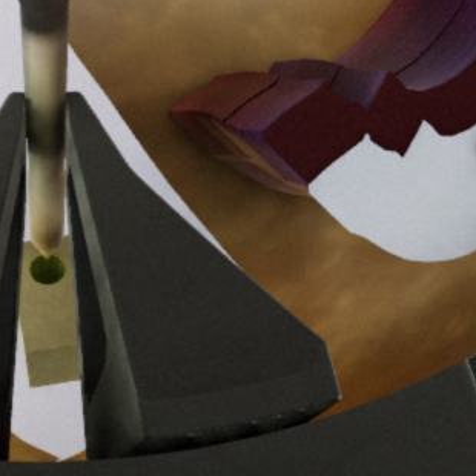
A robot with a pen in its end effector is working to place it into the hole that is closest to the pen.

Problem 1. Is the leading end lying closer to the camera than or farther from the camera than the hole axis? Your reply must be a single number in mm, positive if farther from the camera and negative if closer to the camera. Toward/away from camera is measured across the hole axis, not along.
3.9
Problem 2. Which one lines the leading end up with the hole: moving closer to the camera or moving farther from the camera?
closer
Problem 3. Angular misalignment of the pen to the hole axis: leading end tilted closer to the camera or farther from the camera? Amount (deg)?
farther, 1°
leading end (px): (47, 257)
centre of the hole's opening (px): (47, 269)
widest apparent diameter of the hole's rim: 36 px
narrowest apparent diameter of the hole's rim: 30 px
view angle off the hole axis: 28°
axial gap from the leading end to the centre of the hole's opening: 0.7 mm
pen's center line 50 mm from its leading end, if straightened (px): (46, 155)
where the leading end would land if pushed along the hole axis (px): (47, 258)
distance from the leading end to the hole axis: 3.9 mm
